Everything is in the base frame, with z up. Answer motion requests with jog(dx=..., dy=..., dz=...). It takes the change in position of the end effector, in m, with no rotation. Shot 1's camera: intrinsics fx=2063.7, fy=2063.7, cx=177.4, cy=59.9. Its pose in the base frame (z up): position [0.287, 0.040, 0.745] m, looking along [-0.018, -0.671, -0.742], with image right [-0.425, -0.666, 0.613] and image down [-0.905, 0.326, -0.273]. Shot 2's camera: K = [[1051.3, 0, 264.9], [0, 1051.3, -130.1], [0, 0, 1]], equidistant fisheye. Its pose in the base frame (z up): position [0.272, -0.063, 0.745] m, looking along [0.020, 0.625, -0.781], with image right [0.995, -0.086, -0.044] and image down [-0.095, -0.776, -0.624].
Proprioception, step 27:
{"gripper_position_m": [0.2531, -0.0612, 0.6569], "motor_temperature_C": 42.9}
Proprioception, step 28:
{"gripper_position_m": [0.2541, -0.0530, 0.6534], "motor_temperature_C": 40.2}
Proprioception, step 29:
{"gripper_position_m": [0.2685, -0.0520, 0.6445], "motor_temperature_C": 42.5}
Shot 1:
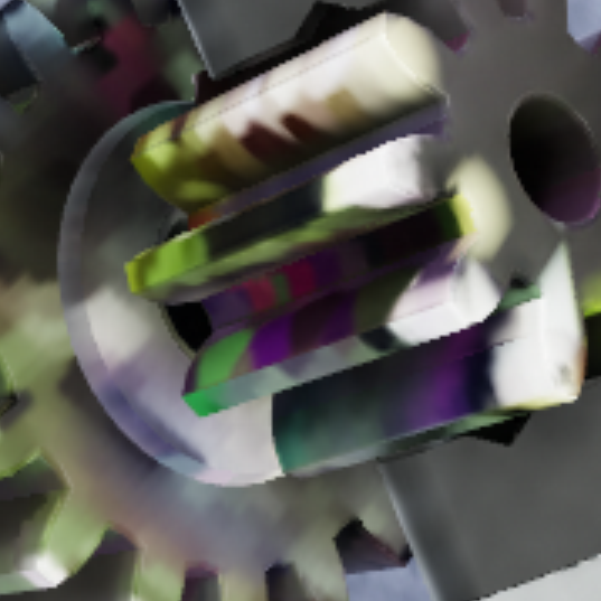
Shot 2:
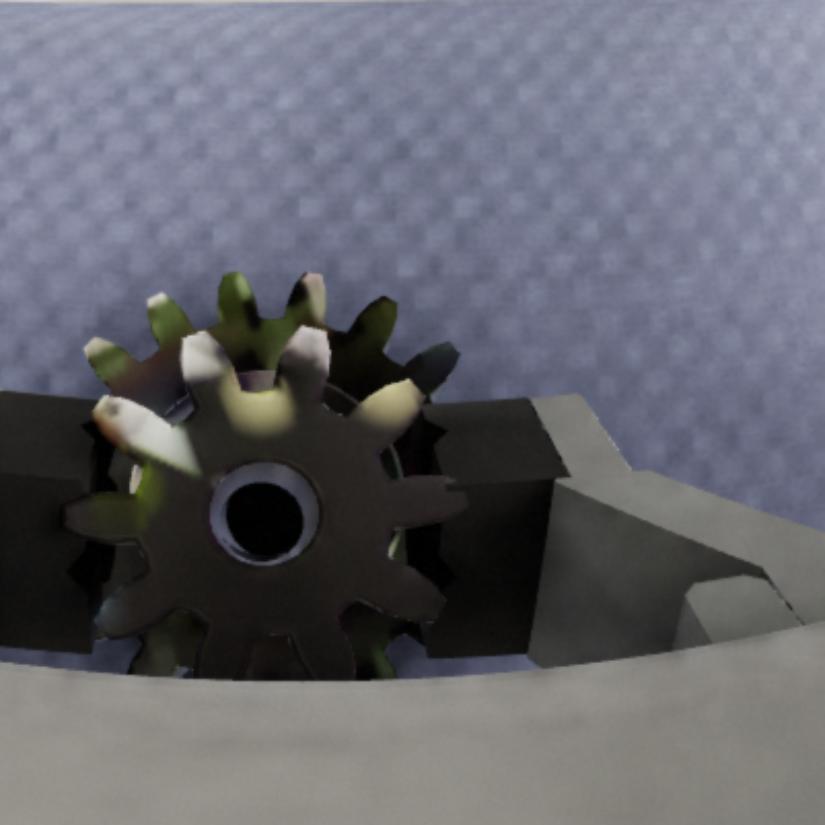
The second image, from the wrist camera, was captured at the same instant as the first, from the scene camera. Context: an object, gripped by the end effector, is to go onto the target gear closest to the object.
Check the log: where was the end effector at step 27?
[0.2531, -0.0612, 0.6569]

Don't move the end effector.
jog(dx=0.0000, dy=0.0000, dz=0.0000)
